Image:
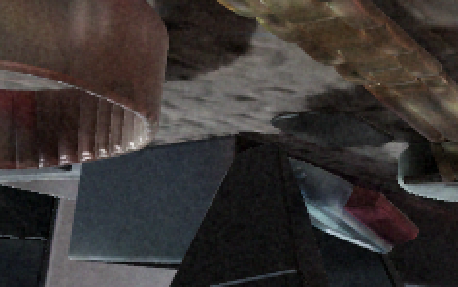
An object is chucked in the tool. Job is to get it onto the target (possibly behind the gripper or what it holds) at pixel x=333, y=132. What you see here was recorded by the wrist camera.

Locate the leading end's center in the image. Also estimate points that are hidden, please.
(332,187)

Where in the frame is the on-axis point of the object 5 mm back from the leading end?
(322,207)

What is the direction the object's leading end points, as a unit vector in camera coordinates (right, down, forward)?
[0.45, -0.87, 0.20]

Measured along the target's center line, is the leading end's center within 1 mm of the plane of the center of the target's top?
no

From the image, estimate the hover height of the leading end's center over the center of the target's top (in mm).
14.8 mm

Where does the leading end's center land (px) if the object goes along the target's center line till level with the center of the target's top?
(336,124)

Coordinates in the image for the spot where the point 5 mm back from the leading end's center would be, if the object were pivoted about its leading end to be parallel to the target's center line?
(331,209)

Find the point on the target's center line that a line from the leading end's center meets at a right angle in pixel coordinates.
(330,193)

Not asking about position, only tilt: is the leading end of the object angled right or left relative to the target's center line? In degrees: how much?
right, 23°

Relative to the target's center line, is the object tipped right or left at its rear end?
left

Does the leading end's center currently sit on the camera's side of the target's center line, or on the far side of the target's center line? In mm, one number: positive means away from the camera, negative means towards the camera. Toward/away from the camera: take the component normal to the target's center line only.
-7.6

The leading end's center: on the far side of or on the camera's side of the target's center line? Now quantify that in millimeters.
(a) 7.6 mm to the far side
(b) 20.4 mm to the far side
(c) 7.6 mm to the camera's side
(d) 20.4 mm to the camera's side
c

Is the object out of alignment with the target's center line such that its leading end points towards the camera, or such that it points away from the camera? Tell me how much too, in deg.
away, 1°

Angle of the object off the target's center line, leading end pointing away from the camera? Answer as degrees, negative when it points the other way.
1

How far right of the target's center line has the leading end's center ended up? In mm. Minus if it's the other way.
0.5

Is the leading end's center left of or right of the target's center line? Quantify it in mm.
right, 0.5 mm
